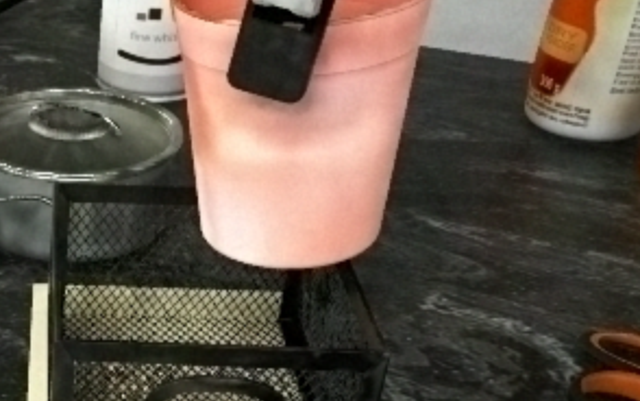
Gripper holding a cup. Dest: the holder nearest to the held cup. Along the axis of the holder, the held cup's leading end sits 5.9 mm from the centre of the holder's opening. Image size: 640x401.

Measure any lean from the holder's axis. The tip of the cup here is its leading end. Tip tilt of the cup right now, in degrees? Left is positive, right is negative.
-6.6°

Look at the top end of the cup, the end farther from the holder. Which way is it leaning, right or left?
Left

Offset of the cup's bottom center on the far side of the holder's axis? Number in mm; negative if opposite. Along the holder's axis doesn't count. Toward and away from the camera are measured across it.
14.3

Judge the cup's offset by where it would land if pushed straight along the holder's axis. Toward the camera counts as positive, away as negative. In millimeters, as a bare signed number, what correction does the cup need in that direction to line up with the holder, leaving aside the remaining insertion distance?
14.3

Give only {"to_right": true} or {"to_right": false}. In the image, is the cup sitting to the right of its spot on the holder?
{"to_right": true}

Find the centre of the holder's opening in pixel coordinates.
[200, 256]

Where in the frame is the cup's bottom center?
[288, 231]

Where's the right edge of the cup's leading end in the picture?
[377, 233]

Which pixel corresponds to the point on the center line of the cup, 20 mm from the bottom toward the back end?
[290, 177]

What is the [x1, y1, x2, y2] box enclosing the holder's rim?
[58, 183, 384, 350]

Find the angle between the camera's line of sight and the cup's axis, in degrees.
63.0

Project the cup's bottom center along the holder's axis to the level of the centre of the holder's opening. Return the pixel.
[285, 247]

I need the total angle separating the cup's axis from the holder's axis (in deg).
6.6
